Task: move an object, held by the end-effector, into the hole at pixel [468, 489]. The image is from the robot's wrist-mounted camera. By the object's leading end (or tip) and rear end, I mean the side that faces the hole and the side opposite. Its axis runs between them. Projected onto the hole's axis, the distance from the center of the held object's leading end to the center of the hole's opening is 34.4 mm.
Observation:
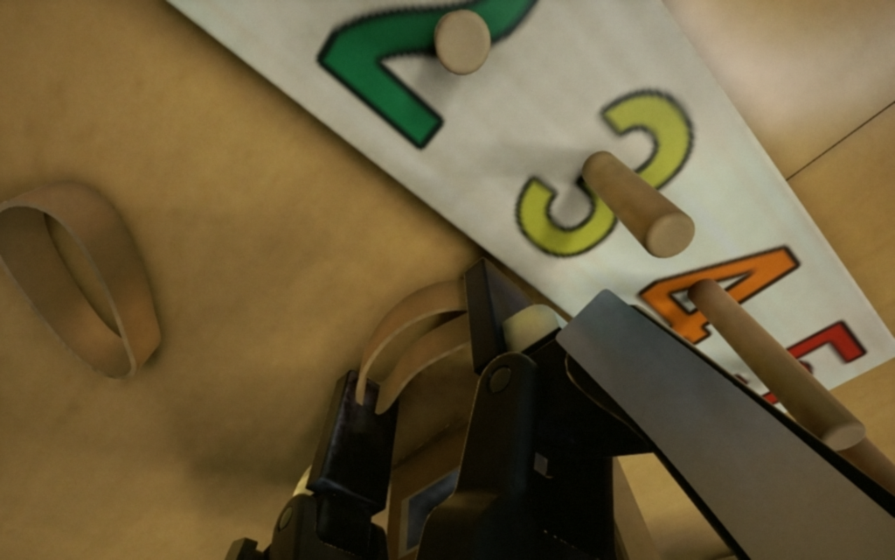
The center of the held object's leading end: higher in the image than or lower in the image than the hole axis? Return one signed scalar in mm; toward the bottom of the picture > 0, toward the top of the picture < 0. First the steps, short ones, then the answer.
Leading end at [435, 358], hole at [468, 489]
Gap along the axis ≈ 34.4 mm
Pushed straight in, it lands at [509, 409]
Its miss has a component of 89.6 px toward the top of the picture
Scale that way ≈ 3.2 px/mm
Offset = 89.6 / 3.2 = 28.0 mm
Answer: -28.0
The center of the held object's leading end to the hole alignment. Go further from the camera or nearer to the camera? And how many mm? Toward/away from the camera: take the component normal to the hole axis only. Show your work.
Leading end at [435, 358], hole at [468, 489]
Gap along the axis ≈ 34.4 mm
Pushed straight in, it lands at [509, 409]
Its miss has a component of 0.9 px nearer to the camera
Scale that way ≈ 2.1 px/mm
Offset = 0.9 / 2.1 = 0.4 mm
Answer: Further, 0.4 mm
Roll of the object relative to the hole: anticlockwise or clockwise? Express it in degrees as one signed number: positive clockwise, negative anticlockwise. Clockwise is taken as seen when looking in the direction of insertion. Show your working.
Across its leading end, its midline runs from [380, 400] to [501, 308]
Matched to the hole, that would run from [380, 401] to [500, 308]
So it's rolled about 0°
Answer: 0
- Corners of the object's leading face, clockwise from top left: [382, 385], [497, 295], [504, 323], [378, 417]
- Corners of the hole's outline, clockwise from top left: [409, 499], [535, 423], [548, 475], [406, 551]
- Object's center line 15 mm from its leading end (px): [398, 333]
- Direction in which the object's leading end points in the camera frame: [0.71, 0.57, 0.41]
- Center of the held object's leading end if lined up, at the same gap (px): [385, 445]
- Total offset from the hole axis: 28.0 mm
